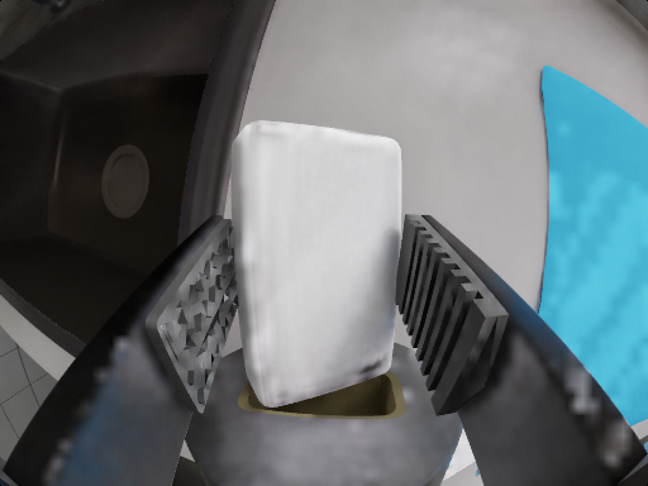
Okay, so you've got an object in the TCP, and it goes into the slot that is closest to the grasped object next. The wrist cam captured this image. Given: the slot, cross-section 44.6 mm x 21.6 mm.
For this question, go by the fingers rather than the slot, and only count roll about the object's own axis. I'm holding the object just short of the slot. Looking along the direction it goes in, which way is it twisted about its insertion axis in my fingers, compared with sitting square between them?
Counterclockwise
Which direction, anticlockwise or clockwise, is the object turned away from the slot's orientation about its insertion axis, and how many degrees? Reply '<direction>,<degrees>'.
anticlockwise,32.6
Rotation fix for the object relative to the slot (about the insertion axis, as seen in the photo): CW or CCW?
CW
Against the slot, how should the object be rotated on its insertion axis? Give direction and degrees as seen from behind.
Clockwise 32.6°
